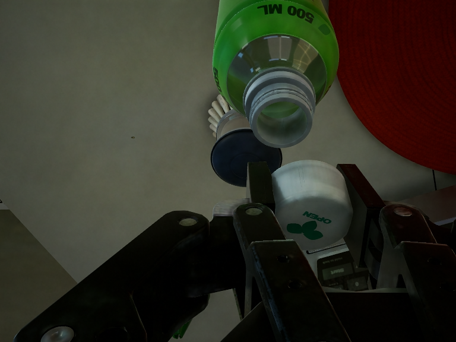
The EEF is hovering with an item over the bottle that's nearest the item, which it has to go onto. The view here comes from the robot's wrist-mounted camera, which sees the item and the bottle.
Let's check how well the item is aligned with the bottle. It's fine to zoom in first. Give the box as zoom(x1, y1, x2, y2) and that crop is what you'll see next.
zoom(200, 50, 410, 260)
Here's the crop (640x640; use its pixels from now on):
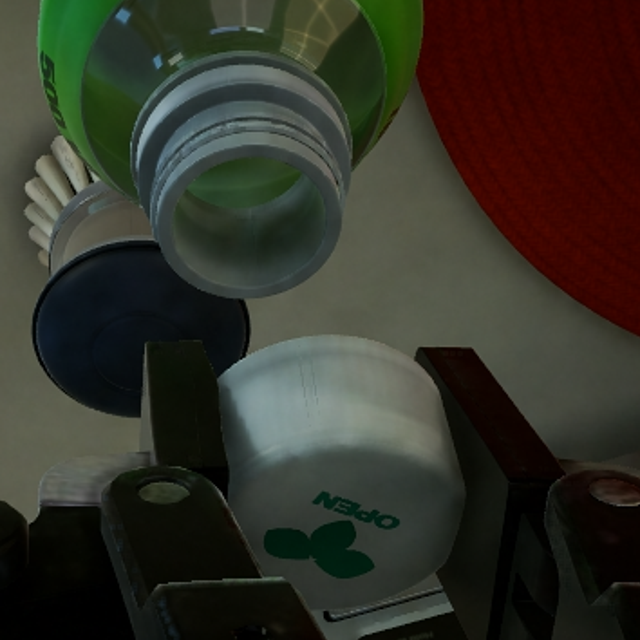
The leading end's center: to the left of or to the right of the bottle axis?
right
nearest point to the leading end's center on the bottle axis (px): (267, 388)
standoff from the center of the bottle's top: 35.2 mm
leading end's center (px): (315, 423)
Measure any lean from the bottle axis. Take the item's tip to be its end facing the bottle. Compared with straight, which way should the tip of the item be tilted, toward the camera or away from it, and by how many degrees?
Away from the camera, 5°
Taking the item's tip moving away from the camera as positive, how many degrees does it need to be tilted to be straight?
5°
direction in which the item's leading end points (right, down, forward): [-0.01, -0.68, 0.73]
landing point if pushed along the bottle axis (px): (290, 258)
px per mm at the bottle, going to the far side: 6.2
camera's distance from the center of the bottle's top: 19.2 cm
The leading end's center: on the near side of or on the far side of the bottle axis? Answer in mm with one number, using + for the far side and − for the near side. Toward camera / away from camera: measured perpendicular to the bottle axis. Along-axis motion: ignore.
6.3
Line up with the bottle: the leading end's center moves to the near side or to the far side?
near side
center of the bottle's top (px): (249, 225)
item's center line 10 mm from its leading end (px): (326, 485)
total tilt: 5°
